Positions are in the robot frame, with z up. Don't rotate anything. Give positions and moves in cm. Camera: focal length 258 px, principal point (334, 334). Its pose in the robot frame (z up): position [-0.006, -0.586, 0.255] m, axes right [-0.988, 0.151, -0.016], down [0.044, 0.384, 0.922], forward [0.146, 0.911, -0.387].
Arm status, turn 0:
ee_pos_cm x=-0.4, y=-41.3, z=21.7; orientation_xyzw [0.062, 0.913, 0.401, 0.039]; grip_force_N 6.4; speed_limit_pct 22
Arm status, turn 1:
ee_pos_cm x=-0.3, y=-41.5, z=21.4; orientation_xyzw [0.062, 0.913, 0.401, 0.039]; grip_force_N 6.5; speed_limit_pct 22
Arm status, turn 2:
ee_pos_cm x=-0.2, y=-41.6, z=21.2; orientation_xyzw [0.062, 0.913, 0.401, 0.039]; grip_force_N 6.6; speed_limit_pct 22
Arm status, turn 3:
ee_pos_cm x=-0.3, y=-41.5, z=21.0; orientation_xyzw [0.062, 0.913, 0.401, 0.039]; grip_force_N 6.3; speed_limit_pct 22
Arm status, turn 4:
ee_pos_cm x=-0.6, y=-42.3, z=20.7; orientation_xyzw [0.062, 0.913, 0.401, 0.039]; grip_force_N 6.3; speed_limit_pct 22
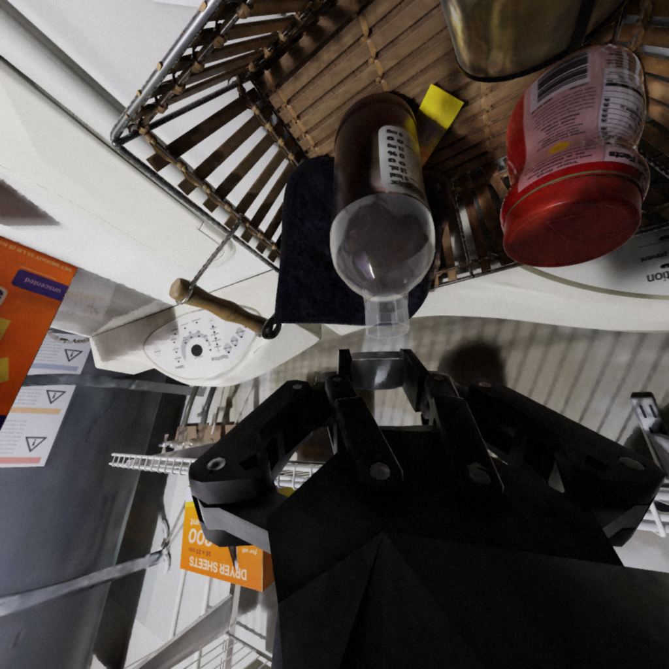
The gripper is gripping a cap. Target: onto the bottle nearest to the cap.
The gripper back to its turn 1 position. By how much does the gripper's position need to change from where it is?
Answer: x=0.3, y=0.8, z=0.7
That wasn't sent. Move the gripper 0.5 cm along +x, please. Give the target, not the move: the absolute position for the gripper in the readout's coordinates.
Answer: x=-0.1, y=-42.3, z=20.7
